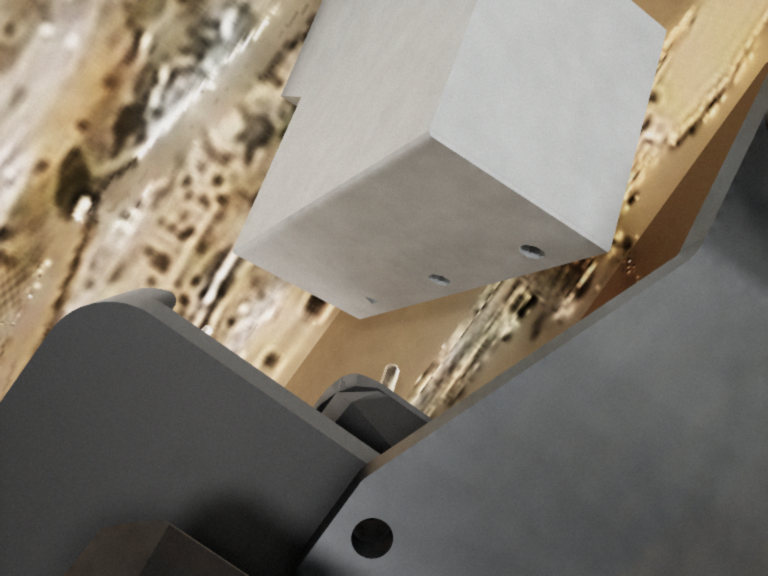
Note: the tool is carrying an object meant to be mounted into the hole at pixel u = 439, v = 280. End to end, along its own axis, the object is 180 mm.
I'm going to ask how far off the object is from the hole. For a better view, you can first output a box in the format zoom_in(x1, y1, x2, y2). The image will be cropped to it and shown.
zoom_in(330, 250, 490, 410)
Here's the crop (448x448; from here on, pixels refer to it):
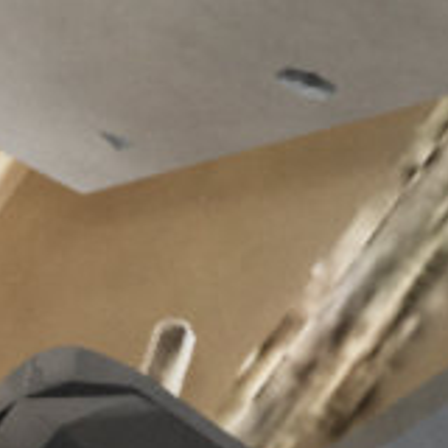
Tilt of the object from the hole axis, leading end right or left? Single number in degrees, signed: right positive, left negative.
-1
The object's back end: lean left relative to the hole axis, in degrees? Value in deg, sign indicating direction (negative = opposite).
-1
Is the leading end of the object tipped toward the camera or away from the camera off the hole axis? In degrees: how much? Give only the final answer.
6° away
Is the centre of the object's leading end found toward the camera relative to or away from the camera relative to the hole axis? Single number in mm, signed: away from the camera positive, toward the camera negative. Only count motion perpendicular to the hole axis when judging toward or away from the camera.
17.1
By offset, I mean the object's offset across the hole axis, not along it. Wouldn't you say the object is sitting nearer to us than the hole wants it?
No
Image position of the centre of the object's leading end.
(178,323)
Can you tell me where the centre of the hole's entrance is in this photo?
(306,84)
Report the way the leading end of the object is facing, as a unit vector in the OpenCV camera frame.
[0.29, -0.85, 0.44]
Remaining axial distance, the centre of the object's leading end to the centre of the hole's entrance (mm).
17.4 mm
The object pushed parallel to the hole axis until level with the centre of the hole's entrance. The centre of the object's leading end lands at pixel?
(241,140)
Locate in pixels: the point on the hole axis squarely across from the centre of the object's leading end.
(239,282)
